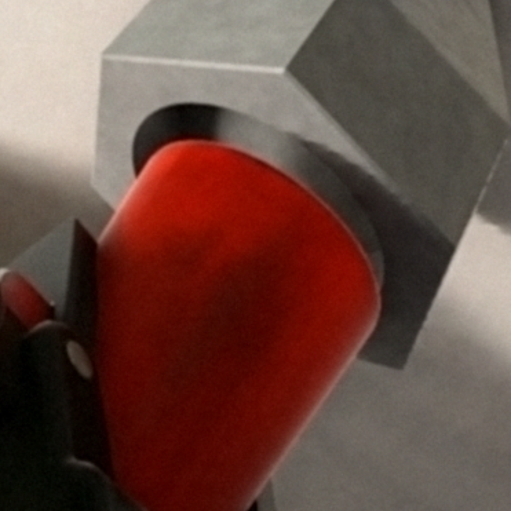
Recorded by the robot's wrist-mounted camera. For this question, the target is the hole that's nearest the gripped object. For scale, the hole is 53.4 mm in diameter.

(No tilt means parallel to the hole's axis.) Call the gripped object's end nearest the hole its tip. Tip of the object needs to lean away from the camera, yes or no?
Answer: Yes

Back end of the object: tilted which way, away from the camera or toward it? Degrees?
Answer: Away from the camera, 3.0°

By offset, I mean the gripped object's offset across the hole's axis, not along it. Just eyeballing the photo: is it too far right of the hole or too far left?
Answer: It's too far right.

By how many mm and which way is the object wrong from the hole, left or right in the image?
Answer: 4 mm right

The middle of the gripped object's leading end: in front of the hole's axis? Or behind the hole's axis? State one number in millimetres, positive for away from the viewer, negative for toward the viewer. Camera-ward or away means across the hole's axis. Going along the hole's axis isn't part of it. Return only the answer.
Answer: -9

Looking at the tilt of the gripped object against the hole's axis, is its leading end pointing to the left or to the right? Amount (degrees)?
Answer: Right, 1.3 degrees

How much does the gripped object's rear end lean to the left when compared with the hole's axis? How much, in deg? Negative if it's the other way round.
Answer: 1.3

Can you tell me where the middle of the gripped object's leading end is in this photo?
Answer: (260, 239)

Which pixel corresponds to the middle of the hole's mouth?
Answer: (250, 214)

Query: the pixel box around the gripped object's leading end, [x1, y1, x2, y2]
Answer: [151, 136, 383, 336]

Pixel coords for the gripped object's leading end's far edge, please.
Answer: (226, 290)

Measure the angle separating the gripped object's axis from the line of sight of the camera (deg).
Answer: 61.1 degrees

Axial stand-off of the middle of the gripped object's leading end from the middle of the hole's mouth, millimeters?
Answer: 8 mm

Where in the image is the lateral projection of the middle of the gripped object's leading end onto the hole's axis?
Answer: (228, 248)

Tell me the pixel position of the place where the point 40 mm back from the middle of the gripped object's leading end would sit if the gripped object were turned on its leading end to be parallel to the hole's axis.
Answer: (136, 435)

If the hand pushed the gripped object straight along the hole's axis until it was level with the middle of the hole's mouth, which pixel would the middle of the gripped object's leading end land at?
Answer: (282, 204)
